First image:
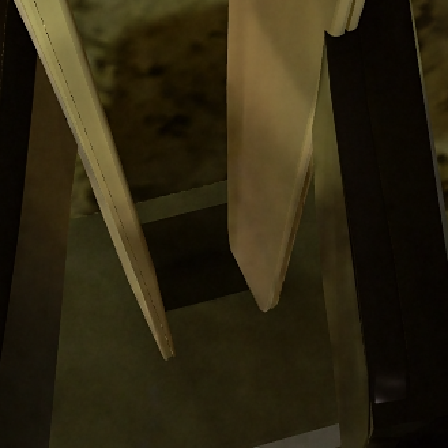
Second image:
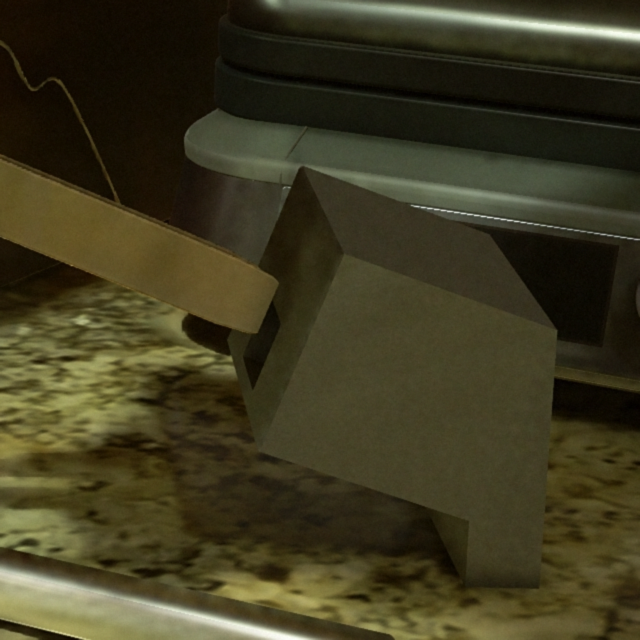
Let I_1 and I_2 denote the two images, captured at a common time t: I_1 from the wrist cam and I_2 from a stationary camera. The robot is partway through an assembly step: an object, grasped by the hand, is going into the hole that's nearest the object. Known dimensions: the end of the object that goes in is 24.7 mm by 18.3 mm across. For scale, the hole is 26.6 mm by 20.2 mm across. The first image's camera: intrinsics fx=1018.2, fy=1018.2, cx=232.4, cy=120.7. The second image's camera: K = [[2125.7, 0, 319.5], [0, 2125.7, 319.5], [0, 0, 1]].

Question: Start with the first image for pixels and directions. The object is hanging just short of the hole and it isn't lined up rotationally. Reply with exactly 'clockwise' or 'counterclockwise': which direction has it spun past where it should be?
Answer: counterclockwise

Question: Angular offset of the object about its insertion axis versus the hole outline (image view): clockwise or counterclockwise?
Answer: counterclockwise

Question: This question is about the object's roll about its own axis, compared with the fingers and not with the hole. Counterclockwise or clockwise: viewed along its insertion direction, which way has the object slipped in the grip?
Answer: It has slipped counterclockwise in the grip.

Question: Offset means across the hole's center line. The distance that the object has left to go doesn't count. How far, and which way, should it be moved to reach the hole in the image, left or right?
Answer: 1.3 mm left

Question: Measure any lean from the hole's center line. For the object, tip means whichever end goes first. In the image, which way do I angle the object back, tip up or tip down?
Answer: Tip down

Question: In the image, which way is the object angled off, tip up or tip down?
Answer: Tip up

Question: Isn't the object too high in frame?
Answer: No

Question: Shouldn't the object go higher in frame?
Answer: Yes
